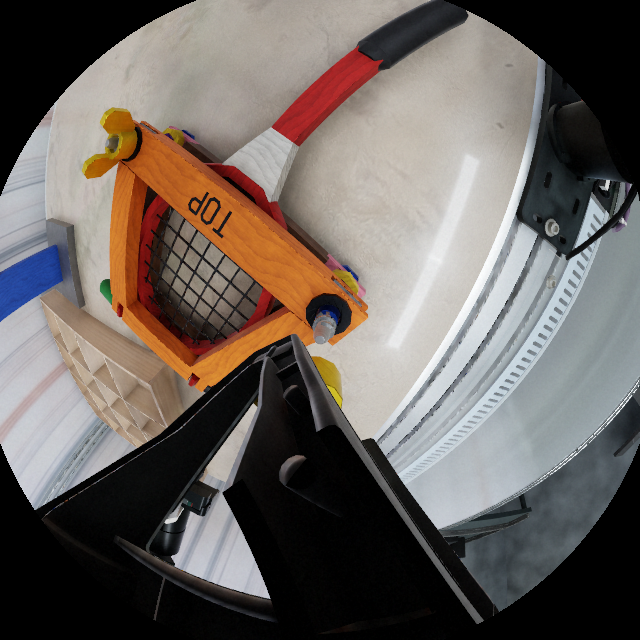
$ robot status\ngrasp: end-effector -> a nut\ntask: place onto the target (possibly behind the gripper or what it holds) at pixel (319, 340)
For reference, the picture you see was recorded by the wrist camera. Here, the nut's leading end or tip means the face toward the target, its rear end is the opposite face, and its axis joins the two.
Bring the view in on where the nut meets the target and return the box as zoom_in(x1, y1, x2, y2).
zoom_in(270, 320, 370, 420)
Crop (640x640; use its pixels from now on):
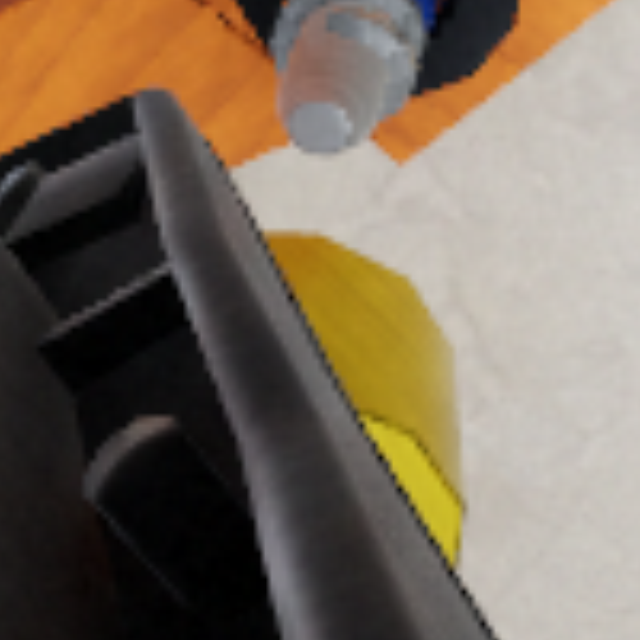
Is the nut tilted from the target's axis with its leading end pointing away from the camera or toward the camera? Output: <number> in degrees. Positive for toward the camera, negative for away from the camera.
-6.1
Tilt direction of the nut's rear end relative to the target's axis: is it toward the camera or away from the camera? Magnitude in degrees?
6.1° toward
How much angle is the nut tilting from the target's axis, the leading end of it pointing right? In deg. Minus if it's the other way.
-8.1
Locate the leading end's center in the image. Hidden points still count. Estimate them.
(268, 375)
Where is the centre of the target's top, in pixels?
(319, 130)
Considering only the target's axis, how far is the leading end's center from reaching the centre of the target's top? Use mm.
26.3 mm
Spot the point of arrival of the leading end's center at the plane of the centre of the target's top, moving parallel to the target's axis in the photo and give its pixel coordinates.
(343, 134)
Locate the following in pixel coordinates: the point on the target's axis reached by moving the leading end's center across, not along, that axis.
(238, 369)
